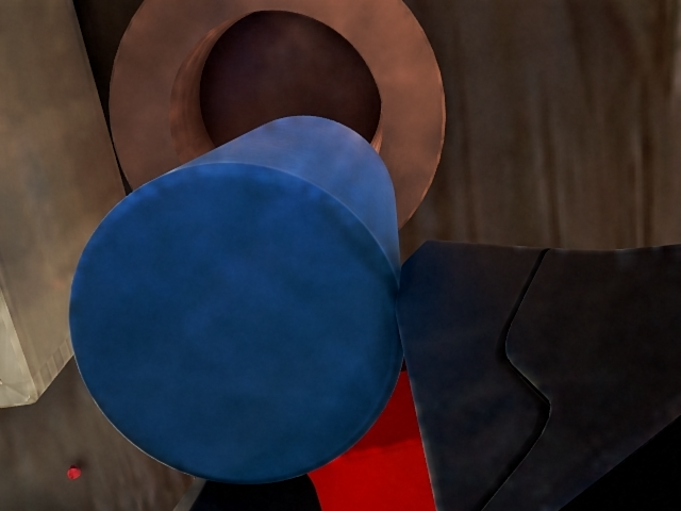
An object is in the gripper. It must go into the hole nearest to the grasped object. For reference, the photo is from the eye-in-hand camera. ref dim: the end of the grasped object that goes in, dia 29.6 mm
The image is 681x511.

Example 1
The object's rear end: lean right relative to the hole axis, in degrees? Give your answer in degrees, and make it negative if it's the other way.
-1

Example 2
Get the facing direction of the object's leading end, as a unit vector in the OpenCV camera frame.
[0.06, -0.24, 0.97]

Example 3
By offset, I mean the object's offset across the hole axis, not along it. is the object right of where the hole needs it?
yes

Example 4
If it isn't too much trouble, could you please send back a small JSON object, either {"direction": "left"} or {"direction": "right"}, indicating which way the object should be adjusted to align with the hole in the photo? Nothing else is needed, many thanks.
{"direction": "left"}

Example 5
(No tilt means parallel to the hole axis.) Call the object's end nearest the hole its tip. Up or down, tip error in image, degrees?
Down 6°

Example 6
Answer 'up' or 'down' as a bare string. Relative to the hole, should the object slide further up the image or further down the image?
up

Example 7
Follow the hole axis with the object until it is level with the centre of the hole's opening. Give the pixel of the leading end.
[306, 200]

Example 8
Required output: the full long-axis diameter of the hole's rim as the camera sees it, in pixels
218 px

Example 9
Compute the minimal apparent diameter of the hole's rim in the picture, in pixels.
209 px

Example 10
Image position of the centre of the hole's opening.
[275, 123]

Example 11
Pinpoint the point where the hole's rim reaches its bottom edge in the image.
[278, 225]

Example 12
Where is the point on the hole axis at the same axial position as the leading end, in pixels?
[272, 127]

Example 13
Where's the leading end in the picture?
[305, 206]
